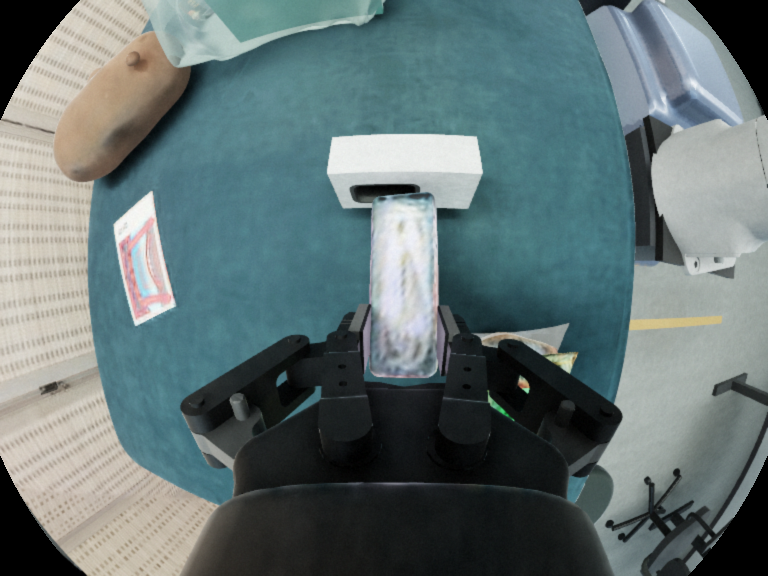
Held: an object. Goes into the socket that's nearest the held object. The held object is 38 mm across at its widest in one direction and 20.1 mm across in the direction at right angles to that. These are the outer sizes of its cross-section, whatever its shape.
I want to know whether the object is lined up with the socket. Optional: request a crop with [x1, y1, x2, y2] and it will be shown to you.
[260, 150, 590, 480]
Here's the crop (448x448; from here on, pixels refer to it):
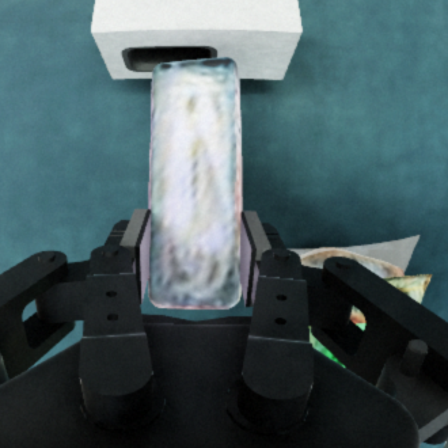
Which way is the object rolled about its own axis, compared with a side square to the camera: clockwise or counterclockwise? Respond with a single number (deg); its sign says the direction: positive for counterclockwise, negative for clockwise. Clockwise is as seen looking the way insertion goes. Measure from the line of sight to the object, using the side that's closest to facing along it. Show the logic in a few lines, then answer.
Across its leading end, its midline runs from x=159, y=70 to x=234, y=63
Square to the camera, that would run from x=157, y=67 to x=234, y=66
So it's rolled about 11° counterclockwise
Answer: 11
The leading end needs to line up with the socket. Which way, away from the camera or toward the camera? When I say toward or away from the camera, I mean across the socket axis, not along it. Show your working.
Leading end at x=195, y=66, socket at x=169, y=59
Gap along the axis ≈ 6.5 mm
Pushed straight in, it lands at x=195, y=54
Its miss has a component of 5.3 px toward the camera
Scale that way ≈ 1.08 px/mm
Offset = 5.3 / 1.08 = 4.9 mm
Answer: away
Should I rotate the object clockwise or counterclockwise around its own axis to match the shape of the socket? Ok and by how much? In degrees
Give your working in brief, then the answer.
Across its leading end, its midline runs from x=159, y=70 to x=234, y=63
Matched to the socket, that would run from x=157, y=67 to x=234, y=66
So it's rolled about 11° counterclockwise
Answer: clockwise, 11°
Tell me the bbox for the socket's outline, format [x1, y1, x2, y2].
[125, 47, 211, 70]
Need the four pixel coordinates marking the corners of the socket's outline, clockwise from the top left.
x=125, y=48, x=211, y=47, x=210, y=70, x=132, y=70
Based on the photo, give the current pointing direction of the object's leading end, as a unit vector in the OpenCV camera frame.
[0.02, -0.98, 0.22]
